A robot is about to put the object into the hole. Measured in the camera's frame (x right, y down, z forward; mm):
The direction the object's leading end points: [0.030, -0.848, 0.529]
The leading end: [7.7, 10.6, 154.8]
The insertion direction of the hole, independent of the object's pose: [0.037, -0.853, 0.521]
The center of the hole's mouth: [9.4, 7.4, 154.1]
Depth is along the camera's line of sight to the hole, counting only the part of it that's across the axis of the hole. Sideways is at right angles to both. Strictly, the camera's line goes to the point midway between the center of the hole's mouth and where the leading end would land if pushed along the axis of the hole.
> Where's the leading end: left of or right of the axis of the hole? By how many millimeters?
1.7 mm left

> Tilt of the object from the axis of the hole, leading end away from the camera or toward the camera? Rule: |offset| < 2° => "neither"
neither

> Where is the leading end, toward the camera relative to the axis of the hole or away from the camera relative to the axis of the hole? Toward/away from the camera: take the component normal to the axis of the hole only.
away

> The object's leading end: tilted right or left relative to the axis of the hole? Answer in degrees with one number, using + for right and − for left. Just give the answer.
0
